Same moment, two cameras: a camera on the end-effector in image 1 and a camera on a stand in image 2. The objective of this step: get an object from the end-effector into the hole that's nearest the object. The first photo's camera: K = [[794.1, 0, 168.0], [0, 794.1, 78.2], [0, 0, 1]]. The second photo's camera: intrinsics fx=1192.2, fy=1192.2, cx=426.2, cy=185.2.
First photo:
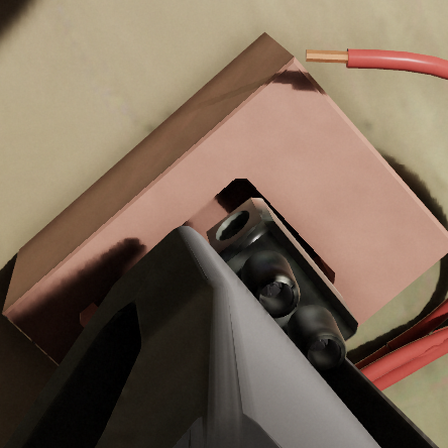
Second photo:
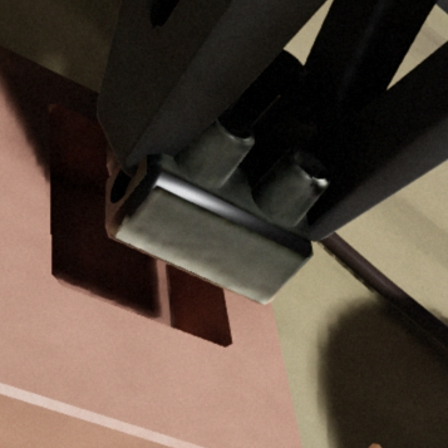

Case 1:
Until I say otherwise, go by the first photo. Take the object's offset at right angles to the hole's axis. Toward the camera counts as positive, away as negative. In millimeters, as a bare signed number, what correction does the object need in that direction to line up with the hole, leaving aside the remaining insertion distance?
-1.8

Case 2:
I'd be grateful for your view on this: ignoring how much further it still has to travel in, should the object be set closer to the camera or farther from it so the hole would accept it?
farther

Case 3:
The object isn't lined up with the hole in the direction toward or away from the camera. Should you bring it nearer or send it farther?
Farther

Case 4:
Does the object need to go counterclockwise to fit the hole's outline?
Yes

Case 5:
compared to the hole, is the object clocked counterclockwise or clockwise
clockwise

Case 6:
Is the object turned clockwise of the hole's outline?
Yes.
